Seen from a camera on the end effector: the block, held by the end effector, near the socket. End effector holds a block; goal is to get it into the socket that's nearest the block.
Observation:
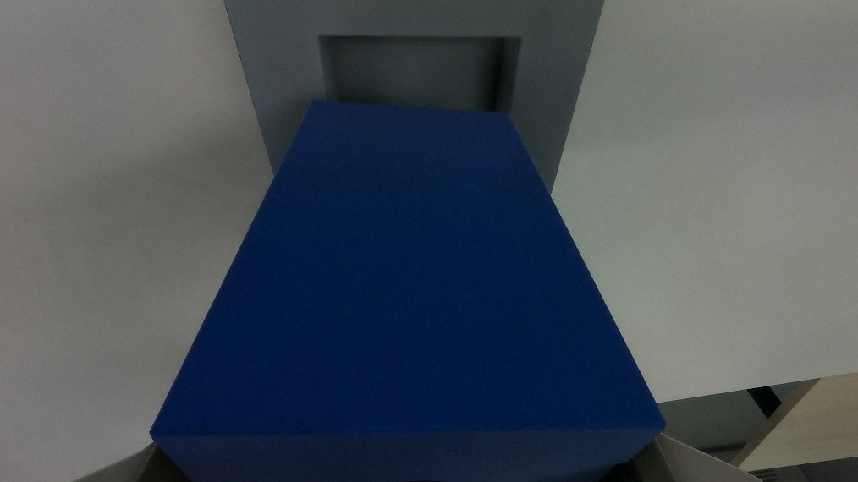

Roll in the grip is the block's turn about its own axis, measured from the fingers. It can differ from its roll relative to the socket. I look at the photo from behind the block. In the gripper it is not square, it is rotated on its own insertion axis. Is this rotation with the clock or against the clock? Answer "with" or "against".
with

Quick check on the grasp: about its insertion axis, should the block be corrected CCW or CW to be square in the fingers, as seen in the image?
CCW

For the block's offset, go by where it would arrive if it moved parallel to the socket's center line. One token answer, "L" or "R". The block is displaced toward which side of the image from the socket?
L

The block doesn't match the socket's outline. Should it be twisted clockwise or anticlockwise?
anticlockwise

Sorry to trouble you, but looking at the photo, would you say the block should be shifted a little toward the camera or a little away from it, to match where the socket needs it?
toward

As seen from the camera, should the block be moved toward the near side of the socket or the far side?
near
